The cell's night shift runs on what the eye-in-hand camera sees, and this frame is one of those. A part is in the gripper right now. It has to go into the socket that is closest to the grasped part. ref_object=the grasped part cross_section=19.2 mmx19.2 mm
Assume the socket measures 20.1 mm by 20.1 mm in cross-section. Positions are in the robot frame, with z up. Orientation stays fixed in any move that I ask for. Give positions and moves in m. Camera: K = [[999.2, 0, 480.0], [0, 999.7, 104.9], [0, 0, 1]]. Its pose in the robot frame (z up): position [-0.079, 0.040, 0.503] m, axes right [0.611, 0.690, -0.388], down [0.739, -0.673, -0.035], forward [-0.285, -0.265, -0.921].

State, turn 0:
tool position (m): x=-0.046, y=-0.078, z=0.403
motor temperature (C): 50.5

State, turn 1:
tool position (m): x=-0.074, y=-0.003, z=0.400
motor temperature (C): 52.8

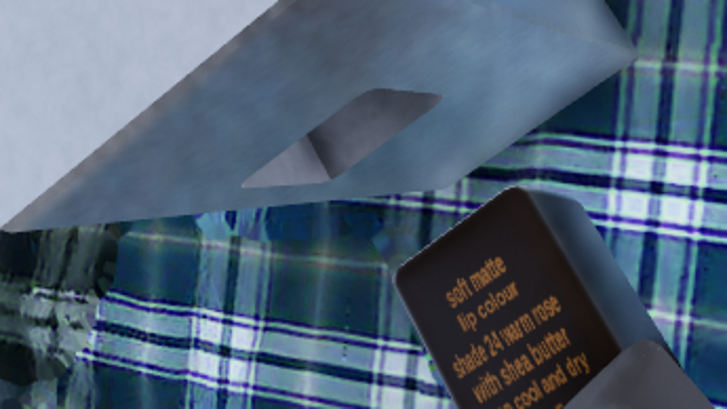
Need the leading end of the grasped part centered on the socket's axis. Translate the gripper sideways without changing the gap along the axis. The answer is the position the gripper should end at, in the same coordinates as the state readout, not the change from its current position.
x=-0.075, y=-0.009, z=0.408

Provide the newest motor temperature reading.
52.8 C
